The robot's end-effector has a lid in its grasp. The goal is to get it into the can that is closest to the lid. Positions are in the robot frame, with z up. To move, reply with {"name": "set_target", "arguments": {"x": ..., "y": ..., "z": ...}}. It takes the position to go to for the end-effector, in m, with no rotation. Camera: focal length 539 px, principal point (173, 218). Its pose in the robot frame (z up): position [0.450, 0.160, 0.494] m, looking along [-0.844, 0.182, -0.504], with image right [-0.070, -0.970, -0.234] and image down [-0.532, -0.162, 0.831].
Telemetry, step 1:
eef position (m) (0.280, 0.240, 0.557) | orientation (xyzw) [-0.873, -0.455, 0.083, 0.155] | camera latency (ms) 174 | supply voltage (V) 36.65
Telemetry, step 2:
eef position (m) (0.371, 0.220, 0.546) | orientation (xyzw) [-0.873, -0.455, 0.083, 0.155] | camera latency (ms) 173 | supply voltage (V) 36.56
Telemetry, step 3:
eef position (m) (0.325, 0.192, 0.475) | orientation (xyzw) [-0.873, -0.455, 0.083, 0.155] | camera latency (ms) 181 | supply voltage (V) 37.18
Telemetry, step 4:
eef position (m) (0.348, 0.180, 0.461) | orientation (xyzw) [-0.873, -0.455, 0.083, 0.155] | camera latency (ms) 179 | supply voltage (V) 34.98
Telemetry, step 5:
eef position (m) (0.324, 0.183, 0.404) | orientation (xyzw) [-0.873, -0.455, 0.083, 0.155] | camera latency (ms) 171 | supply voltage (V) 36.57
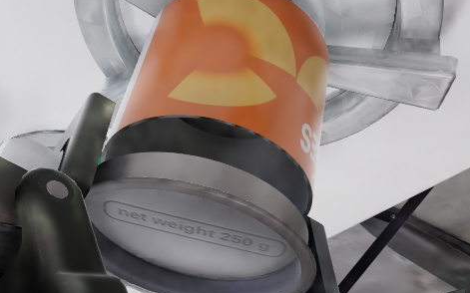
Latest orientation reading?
[-0.873, -0.455, 0.083, 0.155]
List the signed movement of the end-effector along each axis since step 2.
(-0.047, -0.037, -0.142)
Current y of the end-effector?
0.183 m
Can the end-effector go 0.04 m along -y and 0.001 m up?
{"name": "set_target", "arguments": {"x": 0.324, "y": 0.143, "z": 0.405}}
